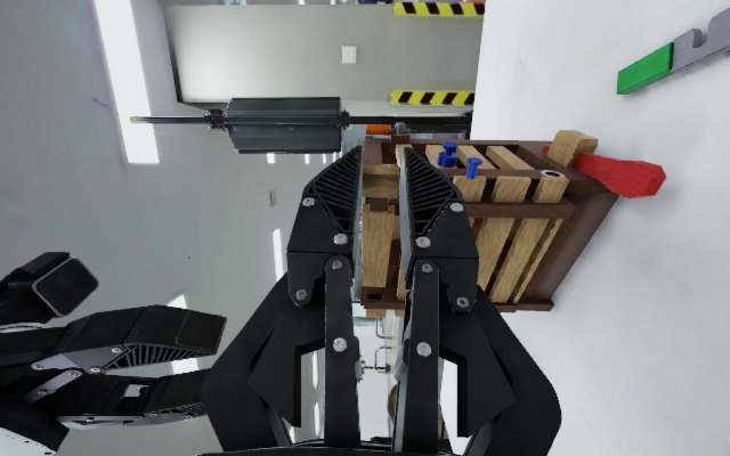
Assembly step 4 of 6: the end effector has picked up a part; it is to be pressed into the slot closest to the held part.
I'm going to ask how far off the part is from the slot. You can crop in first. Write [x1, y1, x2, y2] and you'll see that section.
[310, 230, 430, 350]
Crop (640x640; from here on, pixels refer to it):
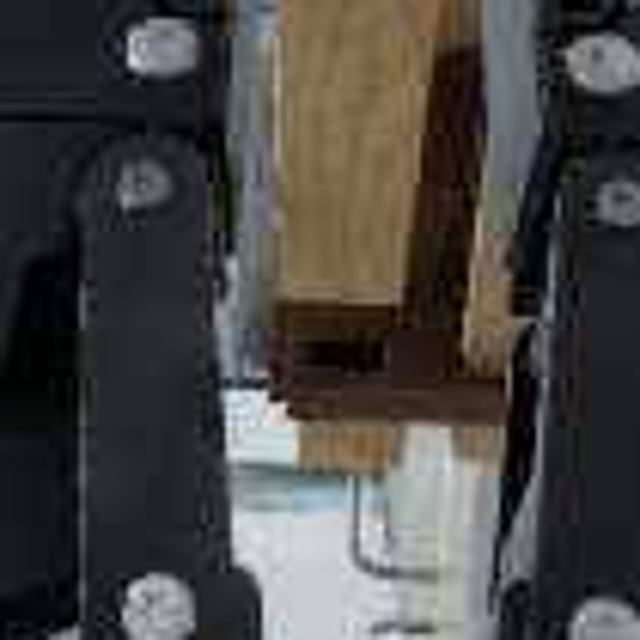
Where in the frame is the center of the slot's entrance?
[348, 354]
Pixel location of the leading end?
[339, 307]
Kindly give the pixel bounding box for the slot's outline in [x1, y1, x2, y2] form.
[310, 342, 385, 367]
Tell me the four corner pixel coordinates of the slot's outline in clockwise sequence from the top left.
[311, 342], [384, 344], [385, 367], [310, 365]
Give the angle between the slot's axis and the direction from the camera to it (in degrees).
39 degrees
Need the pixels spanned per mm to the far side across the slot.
4.1
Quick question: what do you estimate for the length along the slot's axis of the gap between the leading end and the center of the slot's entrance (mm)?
16.5 mm
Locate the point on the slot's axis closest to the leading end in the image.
[350, 297]
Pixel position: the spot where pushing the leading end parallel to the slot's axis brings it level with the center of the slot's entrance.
[336, 364]
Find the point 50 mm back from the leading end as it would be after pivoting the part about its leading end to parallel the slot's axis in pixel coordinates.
[347, 103]
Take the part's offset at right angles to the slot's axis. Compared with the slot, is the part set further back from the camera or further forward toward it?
Further forward
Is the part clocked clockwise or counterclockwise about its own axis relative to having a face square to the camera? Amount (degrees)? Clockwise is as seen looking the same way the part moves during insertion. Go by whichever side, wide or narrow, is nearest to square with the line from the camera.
Unclear from this view: probably between 25 degrees clockwise and 5 degrees counterclockwise. I'd look again from closer, or from another side.
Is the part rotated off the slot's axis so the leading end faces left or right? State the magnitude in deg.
Left, 1 degree
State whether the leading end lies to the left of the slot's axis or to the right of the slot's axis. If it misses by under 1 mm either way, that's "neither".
Left
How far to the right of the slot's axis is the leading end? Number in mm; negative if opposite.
-2.1
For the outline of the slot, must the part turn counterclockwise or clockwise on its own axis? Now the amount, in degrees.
Can't tell exactly from this view: somewhere between 9 degrees clockwise and 21 degrees counterclockwise. I'd look again from closer, or from another side.
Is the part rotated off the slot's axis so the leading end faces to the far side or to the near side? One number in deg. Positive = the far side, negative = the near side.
14
